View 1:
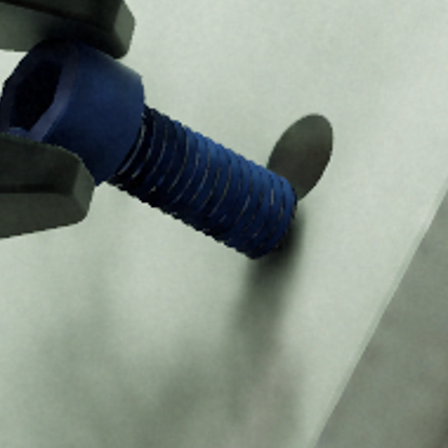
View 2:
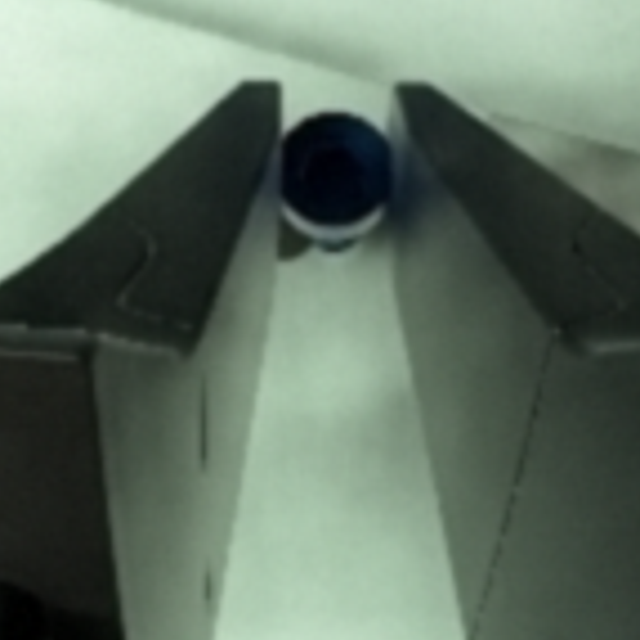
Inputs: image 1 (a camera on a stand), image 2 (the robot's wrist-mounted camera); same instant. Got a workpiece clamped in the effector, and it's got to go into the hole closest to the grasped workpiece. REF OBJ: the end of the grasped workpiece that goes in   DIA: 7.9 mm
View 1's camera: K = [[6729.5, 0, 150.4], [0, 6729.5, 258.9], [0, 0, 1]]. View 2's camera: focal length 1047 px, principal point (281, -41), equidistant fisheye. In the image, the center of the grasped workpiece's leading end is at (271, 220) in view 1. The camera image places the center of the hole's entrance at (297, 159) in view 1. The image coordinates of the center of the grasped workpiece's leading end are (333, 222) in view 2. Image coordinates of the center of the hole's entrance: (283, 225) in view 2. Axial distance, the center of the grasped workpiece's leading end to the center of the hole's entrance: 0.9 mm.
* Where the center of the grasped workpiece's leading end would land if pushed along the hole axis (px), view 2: (333, 223)
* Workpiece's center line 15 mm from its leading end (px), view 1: (145, 153)

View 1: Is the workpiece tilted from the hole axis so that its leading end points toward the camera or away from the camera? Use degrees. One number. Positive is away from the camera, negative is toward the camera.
-2
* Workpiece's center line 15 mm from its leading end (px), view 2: (333, 195)
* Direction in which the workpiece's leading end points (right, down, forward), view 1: [0.76, 0.40, 0.51]
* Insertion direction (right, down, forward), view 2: [0.04, 0.47, 0.88]
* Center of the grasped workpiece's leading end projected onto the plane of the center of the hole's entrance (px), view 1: (279, 224)
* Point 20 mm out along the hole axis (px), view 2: (275, 181)

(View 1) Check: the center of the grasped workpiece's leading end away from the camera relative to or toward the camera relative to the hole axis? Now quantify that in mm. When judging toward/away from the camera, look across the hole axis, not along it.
2 mm toward

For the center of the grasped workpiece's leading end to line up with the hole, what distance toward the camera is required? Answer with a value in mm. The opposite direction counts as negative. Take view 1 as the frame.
-2

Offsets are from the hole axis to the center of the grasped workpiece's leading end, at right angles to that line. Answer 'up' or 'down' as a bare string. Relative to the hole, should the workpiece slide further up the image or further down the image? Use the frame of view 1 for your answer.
up

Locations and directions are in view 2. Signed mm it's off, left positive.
-6 mm

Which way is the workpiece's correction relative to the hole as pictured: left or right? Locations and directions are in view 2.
Left

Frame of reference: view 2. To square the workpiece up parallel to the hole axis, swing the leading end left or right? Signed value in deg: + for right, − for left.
0
